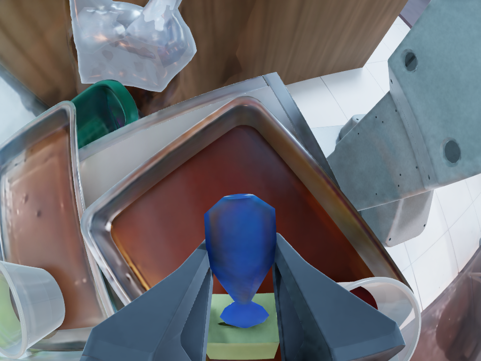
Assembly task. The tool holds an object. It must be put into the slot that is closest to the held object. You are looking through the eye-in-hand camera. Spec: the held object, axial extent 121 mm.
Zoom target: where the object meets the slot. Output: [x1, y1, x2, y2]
[150, 210, 300, 360]
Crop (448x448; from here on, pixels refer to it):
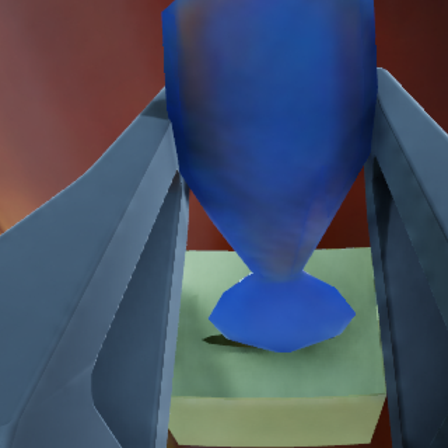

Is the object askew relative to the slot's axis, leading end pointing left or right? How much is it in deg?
0 degrees

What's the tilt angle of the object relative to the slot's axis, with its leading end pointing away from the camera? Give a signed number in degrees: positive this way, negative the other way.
2

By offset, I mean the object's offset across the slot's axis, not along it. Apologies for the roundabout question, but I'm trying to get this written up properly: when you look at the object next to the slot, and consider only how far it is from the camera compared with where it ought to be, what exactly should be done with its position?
Move it farther from the camera

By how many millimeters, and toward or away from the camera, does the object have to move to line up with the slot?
3 mm away from the camera.

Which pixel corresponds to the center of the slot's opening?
(270, 338)

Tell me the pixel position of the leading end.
(283, 347)

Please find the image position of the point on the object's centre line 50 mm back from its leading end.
(279, 258)

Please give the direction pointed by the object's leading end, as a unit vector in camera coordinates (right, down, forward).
[0.03, 0.84, 0.54]

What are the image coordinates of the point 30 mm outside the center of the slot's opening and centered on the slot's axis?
(265, 287)

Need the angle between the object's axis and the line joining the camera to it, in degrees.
21 degrees

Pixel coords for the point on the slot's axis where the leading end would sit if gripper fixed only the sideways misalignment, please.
(270, 337)

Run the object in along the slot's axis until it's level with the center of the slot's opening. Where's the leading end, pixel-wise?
(283, 348)

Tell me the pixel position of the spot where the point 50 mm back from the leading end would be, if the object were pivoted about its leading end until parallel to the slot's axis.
(277, 252)
